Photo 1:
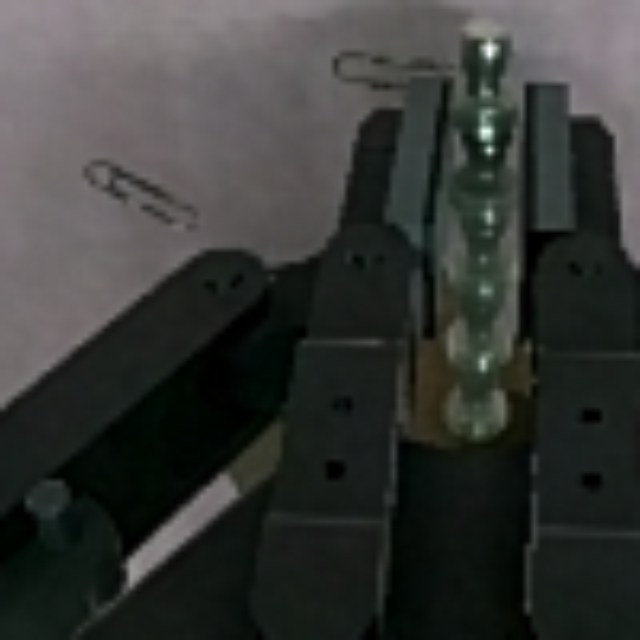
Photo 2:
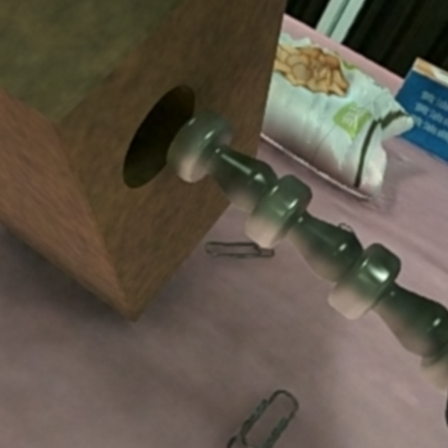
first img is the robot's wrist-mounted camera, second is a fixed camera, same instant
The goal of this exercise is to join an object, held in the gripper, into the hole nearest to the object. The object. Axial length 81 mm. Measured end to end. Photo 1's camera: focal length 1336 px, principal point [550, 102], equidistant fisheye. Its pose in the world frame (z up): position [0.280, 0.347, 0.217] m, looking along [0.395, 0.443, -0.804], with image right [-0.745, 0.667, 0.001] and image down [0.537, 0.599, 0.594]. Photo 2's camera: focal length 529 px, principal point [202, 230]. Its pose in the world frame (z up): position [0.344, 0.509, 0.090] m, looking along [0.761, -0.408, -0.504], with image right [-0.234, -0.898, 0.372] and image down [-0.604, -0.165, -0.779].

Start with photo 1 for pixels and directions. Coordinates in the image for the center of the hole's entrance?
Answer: [504, 426]

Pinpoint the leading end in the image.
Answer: [475, 420]

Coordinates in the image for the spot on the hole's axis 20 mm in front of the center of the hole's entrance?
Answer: [506, 353]

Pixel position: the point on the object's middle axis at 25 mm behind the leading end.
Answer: [477, 317]

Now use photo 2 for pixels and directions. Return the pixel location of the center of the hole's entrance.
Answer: [160, 138]

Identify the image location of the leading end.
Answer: [187, 136]

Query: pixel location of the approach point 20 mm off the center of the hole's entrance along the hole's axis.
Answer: [271, 207]

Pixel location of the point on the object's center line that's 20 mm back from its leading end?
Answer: [287, 212]

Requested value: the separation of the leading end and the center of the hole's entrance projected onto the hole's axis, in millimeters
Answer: 2 mm

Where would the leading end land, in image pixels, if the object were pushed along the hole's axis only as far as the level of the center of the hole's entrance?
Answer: [178, 131]

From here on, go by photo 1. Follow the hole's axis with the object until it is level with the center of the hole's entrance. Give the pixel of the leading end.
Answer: [475, 426]

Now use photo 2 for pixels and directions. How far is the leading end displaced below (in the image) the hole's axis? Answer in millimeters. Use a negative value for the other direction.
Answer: -2

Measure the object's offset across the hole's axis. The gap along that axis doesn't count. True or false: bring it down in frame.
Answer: True

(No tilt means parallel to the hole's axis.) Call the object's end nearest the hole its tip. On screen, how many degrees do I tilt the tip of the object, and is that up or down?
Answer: 5°, down

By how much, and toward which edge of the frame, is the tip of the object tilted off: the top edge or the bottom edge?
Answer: 5° toward the top edge

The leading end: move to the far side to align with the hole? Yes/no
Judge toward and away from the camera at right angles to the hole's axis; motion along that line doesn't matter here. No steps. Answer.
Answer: no

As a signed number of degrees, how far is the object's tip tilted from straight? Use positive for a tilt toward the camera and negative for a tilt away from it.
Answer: +2°

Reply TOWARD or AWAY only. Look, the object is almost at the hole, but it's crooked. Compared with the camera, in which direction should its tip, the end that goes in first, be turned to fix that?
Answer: AWAY

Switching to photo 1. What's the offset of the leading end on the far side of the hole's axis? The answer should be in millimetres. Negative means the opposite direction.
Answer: 0

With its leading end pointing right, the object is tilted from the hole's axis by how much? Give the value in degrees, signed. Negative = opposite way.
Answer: -1
